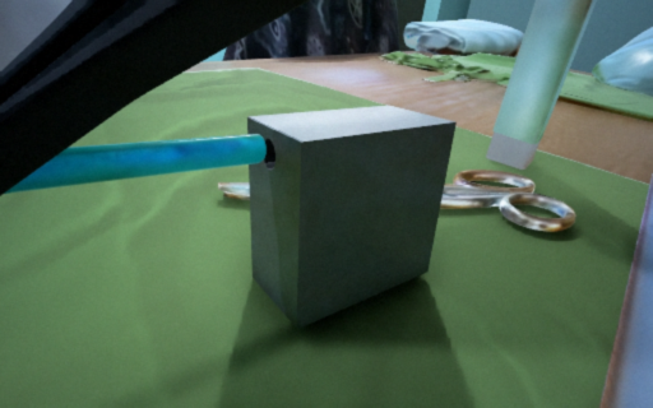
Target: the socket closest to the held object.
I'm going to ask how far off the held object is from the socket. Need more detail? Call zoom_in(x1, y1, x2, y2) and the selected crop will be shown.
zoom_in(150, 70, 300, 220)
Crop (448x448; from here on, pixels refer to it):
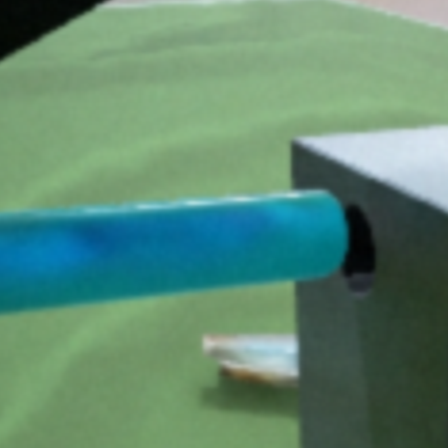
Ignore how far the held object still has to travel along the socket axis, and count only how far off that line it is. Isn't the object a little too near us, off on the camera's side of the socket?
Yes
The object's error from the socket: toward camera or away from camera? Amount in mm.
Toward camera, 2 mm.
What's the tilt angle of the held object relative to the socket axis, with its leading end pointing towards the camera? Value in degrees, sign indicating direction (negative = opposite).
-1
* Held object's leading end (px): [333, 232]
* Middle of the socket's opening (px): [356, 251]
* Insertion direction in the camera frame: [0.81, -0.20, 0.55]
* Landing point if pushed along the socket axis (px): [361, 228]
